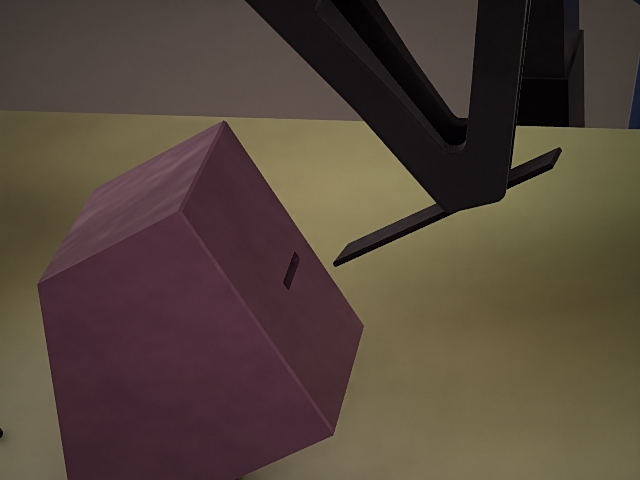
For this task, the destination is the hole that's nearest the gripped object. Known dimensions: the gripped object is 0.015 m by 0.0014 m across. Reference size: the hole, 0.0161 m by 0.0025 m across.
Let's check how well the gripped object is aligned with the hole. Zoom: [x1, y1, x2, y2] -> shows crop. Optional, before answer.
[230, 130, 490, 390]
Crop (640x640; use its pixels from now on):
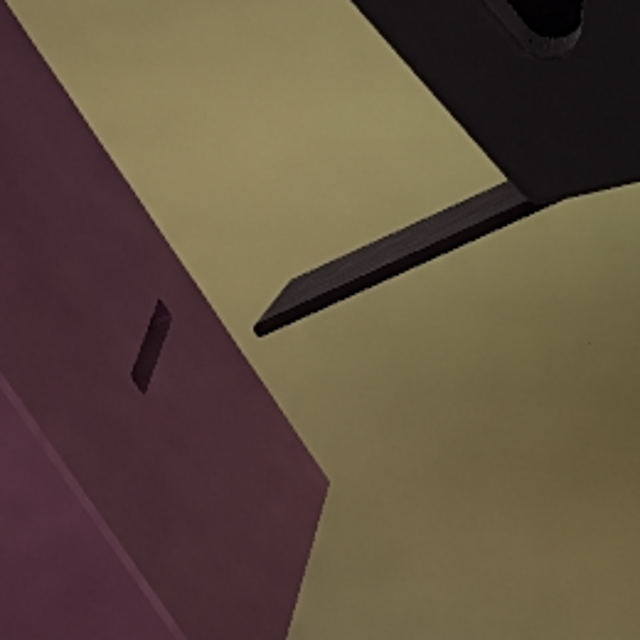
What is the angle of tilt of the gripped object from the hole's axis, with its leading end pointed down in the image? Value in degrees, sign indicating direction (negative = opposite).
-1
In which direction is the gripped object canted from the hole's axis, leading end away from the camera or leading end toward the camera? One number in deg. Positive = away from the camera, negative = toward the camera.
0
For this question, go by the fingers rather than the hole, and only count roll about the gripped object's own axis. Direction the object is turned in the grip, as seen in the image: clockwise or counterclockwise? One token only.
clockwise
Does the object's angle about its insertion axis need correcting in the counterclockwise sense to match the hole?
Yes.
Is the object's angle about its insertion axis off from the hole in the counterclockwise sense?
No.
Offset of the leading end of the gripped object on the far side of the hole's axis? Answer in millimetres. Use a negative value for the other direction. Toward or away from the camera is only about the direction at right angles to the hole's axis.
10.9
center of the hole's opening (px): [151, 346]
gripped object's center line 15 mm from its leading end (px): [405, 249]
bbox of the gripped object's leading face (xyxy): [250, 279, 294, 340]
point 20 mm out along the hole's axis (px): [328, 259]
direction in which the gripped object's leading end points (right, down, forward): [-0.85, 0.39, 0.36]
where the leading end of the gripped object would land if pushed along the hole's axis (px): [199, 345]
